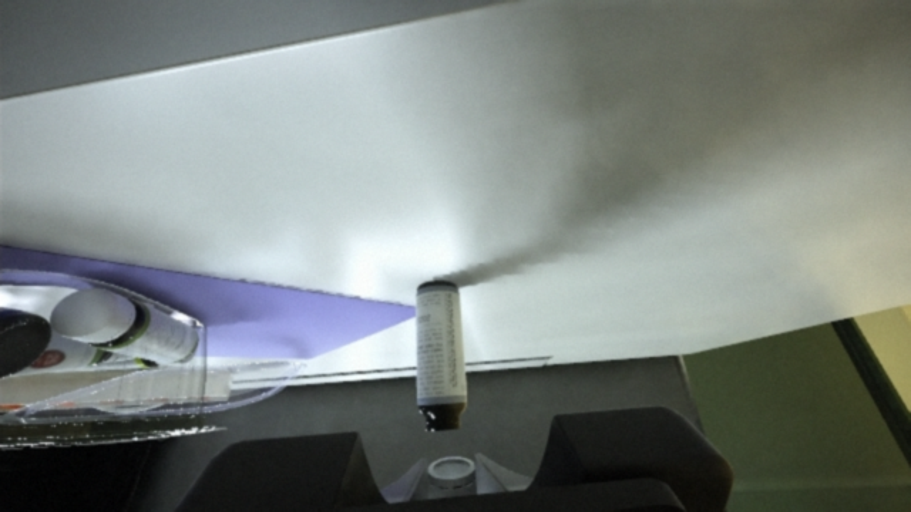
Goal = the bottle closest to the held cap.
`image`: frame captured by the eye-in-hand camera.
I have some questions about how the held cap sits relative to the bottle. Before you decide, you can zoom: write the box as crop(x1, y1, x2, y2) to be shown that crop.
crop(380, 362, 530, 512)
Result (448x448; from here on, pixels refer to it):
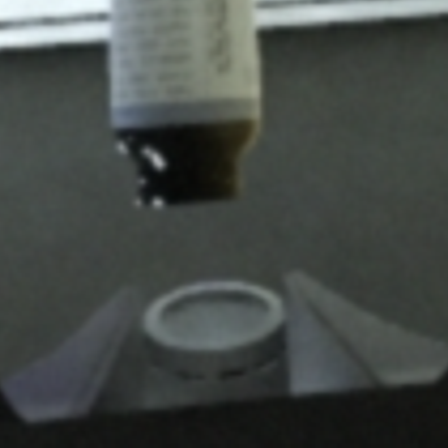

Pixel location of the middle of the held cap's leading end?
(214, 313)

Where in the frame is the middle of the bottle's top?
(190, 199)

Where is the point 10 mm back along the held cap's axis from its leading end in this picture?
(218, 390)

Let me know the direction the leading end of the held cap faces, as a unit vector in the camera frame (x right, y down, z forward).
[-0.06, -0.98, 0.19]

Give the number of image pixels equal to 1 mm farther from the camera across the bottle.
0.5

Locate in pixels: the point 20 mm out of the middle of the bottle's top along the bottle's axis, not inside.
(196, 353)

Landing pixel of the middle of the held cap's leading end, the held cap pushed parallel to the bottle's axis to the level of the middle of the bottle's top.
(209, 199)

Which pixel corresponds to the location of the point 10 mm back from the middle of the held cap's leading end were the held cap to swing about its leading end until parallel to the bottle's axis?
(218, 397)

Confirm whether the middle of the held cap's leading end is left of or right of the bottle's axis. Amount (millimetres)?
right, 2.9 mm

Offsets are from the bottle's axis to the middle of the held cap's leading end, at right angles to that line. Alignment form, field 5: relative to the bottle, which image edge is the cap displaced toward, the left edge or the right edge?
Right edge

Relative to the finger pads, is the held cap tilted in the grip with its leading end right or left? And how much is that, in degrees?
right, 0.3°

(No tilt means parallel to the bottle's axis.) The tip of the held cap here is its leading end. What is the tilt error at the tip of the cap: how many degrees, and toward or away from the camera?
13.4° toward the camera

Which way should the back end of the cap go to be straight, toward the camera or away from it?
Toward the camera, by 13.4°.
